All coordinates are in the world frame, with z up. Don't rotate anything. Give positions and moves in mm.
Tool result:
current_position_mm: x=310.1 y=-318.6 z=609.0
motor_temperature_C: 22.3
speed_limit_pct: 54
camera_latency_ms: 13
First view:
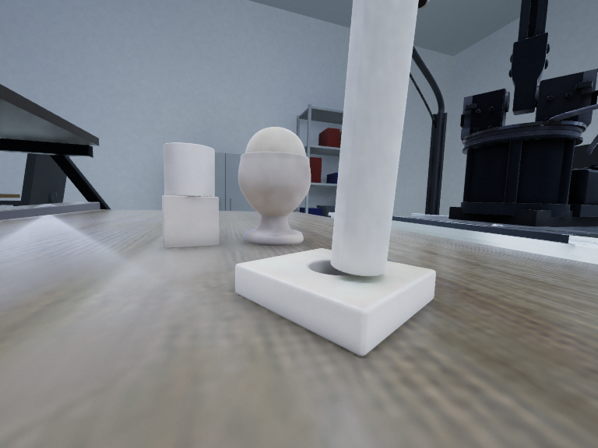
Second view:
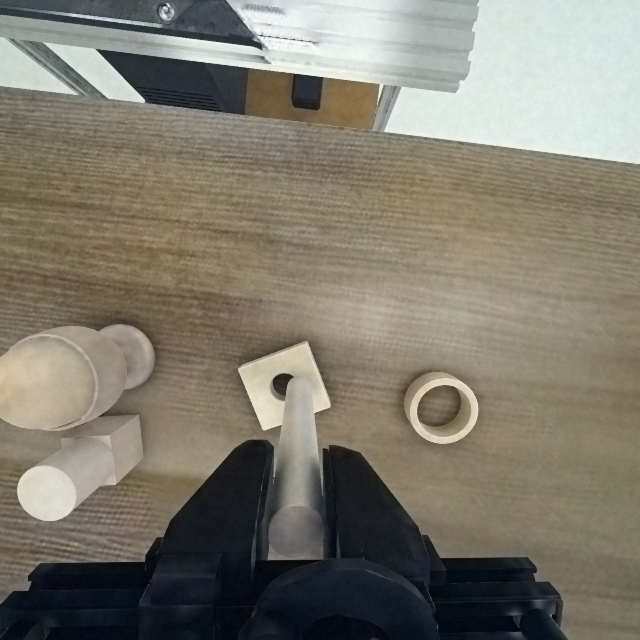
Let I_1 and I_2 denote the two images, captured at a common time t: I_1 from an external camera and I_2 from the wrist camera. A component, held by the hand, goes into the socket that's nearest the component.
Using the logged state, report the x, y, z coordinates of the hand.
x=310.1 y=-318.6 z=609.0
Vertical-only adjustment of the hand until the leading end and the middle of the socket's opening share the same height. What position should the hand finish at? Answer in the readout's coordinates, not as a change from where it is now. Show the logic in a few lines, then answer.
Now at x=310.1 y=-318.6 z=609.0
Move by x=0.0 y=0.0 z=-2.3
x: 310.1 + 0.0 = 310.1
y: -318.6 + 0.0 = -318.6
z: 609.0 - 2.3 = 606.7
Final answer: x=310.1 y=-318.6 z=606.7
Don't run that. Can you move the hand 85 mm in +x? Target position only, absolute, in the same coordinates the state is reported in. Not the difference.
x=395.1 y=-318.6 z=609.0
